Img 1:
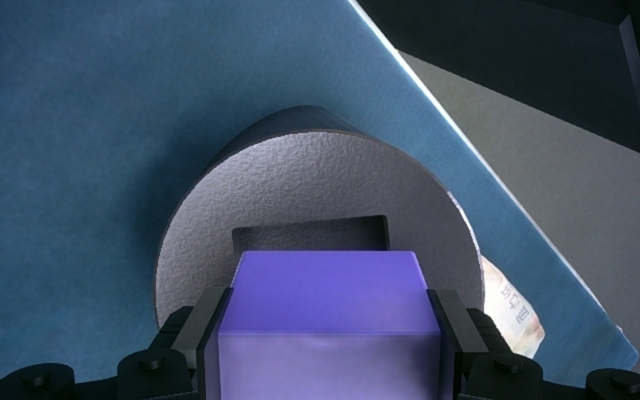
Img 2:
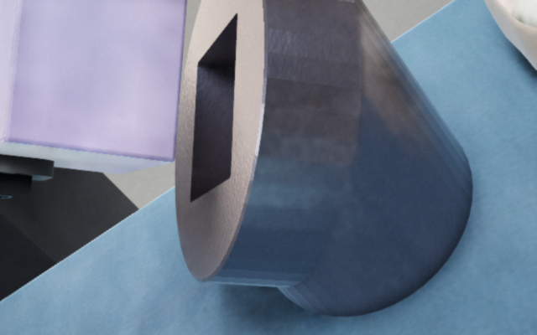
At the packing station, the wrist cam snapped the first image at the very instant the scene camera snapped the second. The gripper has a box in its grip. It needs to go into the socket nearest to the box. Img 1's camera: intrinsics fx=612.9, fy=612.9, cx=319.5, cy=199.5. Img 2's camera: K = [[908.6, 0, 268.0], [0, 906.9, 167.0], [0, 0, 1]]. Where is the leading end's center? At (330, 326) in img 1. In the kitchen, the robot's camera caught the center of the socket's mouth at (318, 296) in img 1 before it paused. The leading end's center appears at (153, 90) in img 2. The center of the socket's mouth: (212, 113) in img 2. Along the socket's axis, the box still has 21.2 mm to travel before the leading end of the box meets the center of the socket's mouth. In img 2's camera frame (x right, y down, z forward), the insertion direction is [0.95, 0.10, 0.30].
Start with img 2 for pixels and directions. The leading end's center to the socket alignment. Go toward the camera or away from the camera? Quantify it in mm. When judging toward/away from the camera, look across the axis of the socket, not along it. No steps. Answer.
2.6 mm away
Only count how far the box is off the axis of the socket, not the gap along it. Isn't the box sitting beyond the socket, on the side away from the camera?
No
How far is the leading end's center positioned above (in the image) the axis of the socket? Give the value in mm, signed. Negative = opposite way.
4.9
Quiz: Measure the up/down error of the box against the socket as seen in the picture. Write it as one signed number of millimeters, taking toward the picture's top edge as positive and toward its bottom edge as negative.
+4.9 mm
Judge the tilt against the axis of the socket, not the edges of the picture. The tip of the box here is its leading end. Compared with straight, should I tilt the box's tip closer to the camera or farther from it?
Closer to the camera.
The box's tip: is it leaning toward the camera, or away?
away
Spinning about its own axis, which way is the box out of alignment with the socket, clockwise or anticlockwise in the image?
It's out clockwise.
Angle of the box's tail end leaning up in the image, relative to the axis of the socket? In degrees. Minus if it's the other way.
2
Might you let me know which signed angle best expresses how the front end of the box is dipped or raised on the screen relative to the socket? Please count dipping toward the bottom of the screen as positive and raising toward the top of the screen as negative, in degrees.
+2°
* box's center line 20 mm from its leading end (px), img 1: (331, 361)
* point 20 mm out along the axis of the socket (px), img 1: (316, 314)
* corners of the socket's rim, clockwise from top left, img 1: (231, 228), (389, 213), (402, 363), (248, 376)
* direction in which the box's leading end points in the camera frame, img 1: [0.01, -0.28, 0.96]
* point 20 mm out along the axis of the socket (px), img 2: (153, 106)
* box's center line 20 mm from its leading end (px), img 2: (93, 81)
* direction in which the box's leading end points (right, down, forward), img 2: [0.88, 0.11, 0.46]
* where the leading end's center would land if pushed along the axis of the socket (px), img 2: (216, 98)
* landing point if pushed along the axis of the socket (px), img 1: (330, 306)
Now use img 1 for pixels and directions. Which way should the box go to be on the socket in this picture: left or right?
left
